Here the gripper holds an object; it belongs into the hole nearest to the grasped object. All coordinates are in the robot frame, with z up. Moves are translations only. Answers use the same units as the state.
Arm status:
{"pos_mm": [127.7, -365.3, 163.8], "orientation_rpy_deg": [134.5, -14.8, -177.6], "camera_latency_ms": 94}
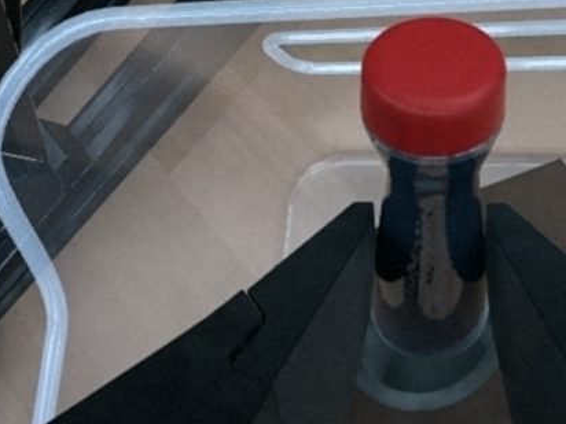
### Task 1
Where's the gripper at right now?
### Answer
[127.7, -365.3, 163.8]
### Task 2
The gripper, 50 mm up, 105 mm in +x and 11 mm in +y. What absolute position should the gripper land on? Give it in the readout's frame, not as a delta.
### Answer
[232.7, -354.3, 213.8]
